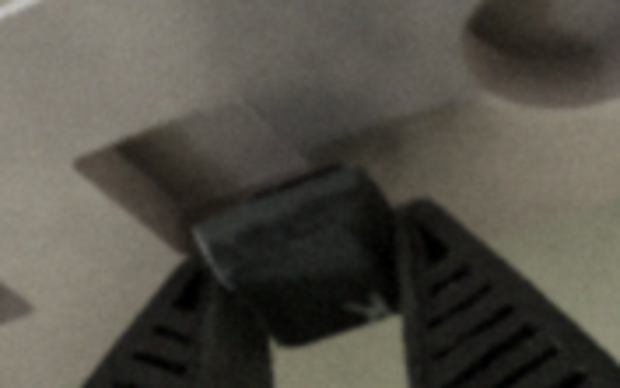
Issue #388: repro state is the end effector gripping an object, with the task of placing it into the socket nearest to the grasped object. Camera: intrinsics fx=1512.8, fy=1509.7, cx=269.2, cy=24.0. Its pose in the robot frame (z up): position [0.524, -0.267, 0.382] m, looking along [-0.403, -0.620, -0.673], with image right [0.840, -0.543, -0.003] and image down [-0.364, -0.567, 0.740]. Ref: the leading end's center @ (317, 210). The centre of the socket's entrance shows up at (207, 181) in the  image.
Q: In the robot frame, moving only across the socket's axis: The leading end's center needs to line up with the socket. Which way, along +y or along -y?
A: +y
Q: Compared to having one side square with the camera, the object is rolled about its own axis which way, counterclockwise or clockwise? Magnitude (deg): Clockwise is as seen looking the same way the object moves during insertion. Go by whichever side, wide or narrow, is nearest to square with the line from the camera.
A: 27.3° counterclockwise
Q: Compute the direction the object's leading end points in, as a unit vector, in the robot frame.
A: [-0.06, -0.12, -0.99]
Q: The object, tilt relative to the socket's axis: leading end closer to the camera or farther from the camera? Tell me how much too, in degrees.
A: 7.8° farther
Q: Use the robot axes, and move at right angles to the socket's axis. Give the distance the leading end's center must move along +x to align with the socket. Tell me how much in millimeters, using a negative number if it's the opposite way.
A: -9
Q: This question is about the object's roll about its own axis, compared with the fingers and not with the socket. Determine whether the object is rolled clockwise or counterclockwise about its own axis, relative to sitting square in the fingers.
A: Counterclockwise
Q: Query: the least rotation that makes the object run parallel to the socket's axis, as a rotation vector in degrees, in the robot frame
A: [7, -4, 0]
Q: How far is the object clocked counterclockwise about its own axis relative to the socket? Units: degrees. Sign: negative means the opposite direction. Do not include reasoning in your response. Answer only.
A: -3.8
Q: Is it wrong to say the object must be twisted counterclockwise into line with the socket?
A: No
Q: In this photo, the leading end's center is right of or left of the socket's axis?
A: Right
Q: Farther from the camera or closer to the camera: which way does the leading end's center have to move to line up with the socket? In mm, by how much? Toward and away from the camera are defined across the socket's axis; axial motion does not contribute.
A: 1 mm closer
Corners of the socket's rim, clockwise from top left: (66, 162), (234, 93), (344, 198), (183, 257)
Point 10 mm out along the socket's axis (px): (204, 266)
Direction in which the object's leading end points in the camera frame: [0.01, -0.64, 0.77]
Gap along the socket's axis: 3 mm
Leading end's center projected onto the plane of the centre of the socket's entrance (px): (316, 185)
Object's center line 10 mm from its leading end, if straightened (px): (319, 298)
